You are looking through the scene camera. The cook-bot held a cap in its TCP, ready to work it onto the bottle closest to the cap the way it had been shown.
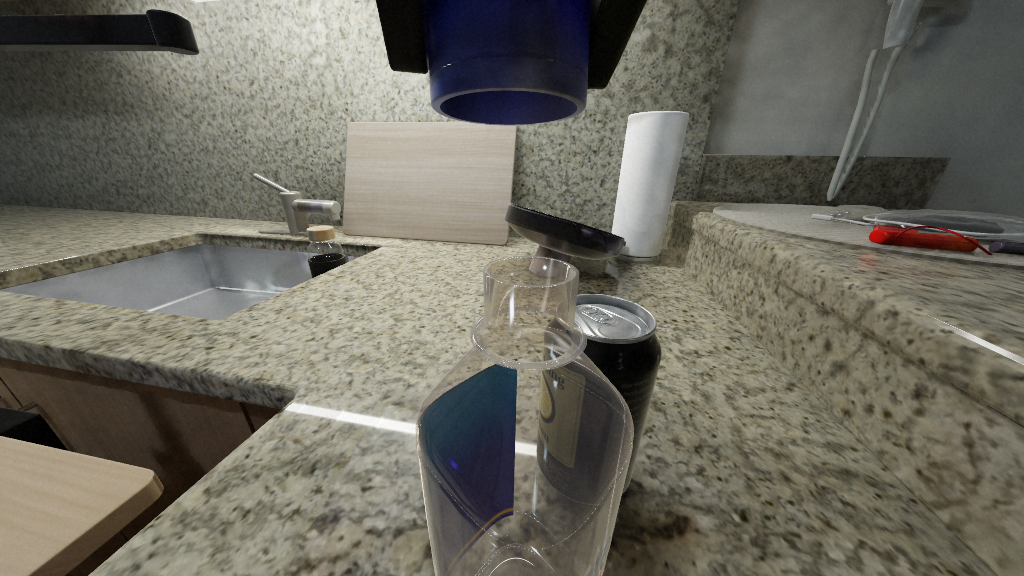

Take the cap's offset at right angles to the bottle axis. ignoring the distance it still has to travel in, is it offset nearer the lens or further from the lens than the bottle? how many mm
nearer the lens, 5.5 mm
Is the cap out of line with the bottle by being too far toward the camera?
Yes
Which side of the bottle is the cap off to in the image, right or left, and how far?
Left, 6.1 mm
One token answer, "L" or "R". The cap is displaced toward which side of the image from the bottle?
L
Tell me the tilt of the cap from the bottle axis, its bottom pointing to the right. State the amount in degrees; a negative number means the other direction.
1
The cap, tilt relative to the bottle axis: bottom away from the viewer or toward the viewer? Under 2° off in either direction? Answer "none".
Toward
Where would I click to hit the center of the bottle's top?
[530, 269]
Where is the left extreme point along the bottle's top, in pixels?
[482, 268]
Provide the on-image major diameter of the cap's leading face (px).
155 px
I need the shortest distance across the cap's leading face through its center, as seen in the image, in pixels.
39 px
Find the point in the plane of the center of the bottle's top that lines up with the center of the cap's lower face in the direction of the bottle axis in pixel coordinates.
[506, 276]
